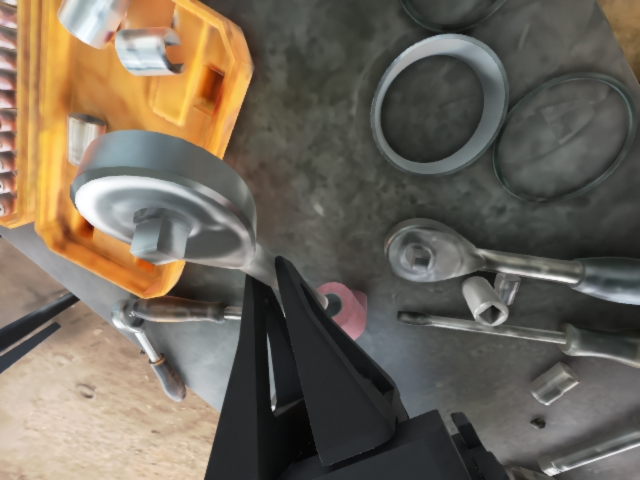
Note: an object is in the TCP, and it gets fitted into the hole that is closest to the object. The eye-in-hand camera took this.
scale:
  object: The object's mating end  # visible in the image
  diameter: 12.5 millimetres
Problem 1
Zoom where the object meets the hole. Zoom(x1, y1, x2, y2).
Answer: zoom(280, 260, 380, 360)
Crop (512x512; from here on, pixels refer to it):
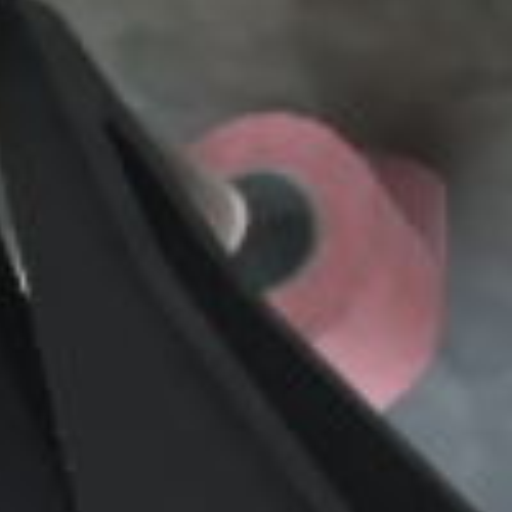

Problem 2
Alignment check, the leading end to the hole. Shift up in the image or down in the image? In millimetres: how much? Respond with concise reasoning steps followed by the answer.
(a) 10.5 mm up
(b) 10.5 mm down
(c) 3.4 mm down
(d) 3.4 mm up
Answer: Leading end at (206, 223), hole at (255, 231)
Gap along the axis ≈ 14.4 mm
Pushed straight in, it lands at (241, 255)
Its miss has a component of 22.8 px down in the image
Scale that way ≈ 6.66 px/mm
Offset = 22.8 / 6.66 = 3.4 mm
Answer: d

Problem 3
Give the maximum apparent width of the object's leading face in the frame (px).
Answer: 92 px

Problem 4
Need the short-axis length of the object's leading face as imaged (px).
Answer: 83 px
